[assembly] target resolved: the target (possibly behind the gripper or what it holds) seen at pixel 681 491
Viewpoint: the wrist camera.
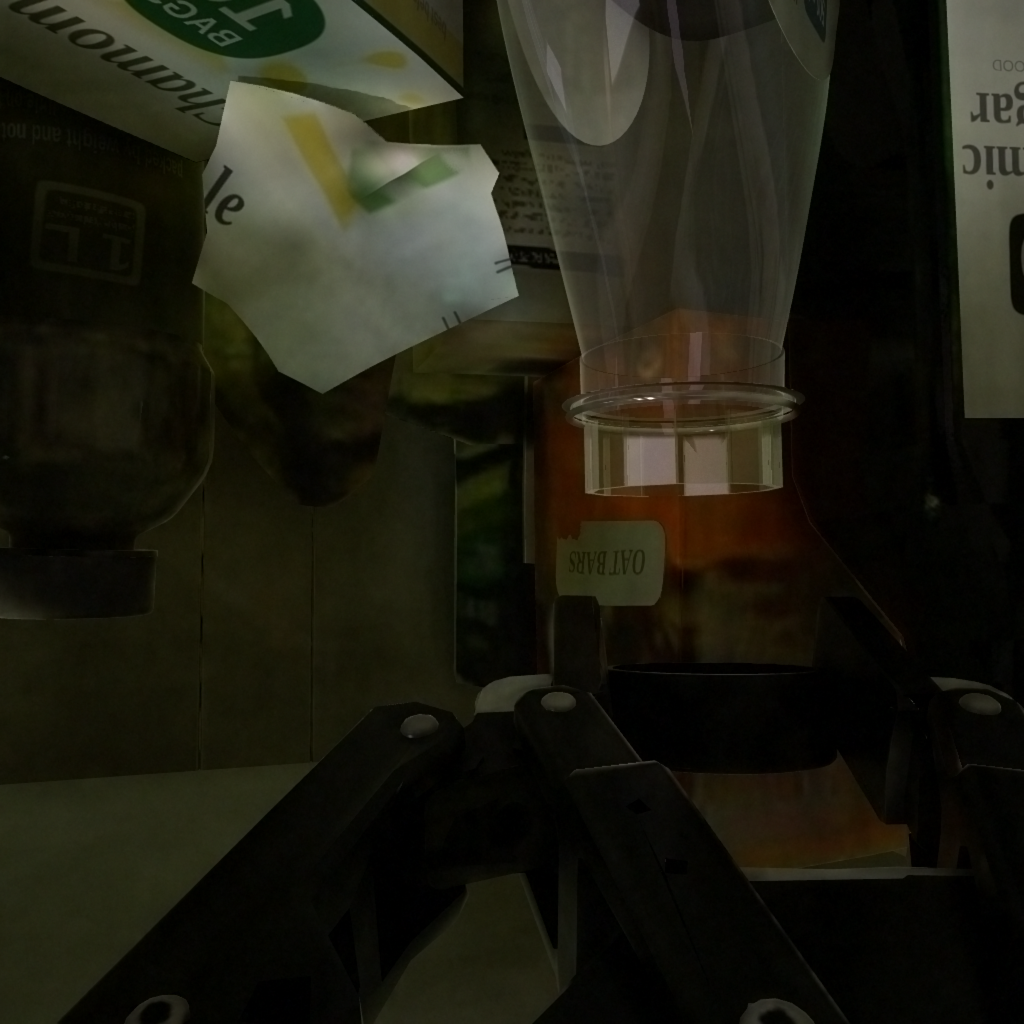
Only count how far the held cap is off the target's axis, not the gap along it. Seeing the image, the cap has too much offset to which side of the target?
The right

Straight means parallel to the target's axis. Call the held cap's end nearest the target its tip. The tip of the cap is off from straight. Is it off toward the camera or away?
away

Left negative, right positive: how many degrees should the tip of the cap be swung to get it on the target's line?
2°

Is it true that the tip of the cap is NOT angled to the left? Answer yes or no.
no
